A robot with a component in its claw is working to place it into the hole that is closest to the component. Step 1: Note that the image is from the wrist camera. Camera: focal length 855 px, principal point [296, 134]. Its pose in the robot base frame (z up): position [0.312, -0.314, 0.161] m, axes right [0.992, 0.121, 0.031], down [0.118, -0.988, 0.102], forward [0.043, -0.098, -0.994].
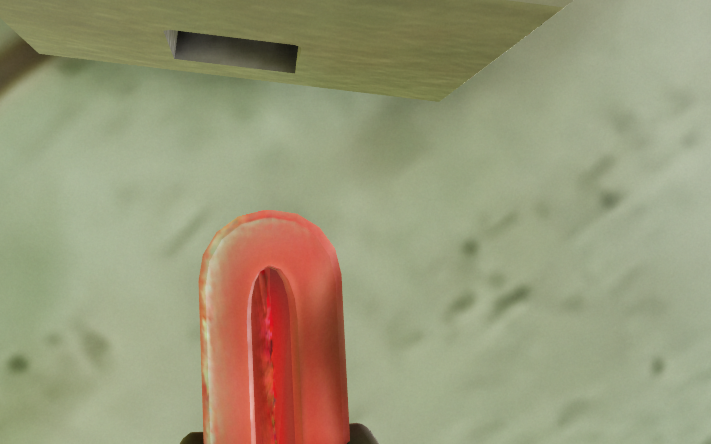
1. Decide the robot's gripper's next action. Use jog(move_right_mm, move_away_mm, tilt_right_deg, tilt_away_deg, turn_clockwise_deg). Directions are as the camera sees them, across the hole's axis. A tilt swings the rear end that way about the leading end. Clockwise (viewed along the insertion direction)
jog(-6.8, 6.1, -9, 0, 0)
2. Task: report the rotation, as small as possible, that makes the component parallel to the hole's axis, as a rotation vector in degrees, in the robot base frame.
[0, -2, -9]
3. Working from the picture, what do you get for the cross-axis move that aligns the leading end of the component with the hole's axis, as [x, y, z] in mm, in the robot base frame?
[-6.9, -1.4, -5.8]
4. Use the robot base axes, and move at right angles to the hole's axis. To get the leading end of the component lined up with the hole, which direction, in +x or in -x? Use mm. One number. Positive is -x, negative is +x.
+6.9
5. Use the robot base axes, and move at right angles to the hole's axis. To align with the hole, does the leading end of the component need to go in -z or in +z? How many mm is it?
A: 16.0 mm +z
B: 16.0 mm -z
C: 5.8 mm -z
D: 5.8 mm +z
C
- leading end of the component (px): [266, 212]
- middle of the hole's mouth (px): [233, 52]
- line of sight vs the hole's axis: 77°
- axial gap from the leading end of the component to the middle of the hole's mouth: 21.5 mm
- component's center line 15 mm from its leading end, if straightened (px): [252, 330]
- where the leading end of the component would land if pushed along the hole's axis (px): [285, 49]
